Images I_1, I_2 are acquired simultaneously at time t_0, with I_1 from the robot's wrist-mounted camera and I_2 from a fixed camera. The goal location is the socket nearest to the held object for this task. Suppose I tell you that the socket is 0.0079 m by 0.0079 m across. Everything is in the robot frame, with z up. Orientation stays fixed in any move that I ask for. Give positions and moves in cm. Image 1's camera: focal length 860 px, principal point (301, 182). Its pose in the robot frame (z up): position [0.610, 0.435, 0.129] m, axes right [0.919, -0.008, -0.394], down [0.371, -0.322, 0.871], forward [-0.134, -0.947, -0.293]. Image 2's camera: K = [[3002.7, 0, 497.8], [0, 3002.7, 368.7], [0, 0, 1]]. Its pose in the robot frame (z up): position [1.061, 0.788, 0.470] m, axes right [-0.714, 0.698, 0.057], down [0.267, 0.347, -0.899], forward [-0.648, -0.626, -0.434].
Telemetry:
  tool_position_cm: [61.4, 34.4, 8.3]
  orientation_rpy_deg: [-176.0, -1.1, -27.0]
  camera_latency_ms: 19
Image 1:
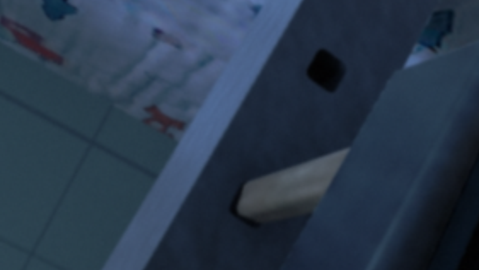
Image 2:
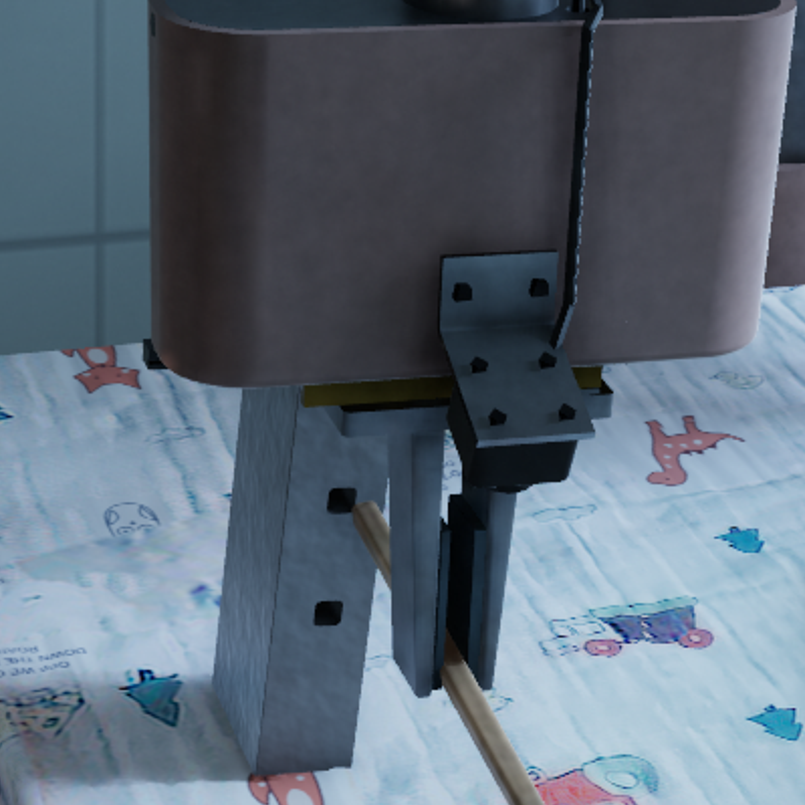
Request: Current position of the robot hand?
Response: [61.4, 34.4, 8.3]
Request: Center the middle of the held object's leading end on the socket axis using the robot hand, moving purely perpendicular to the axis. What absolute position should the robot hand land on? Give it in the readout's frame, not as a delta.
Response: [61.6, 34.3, 8.1]
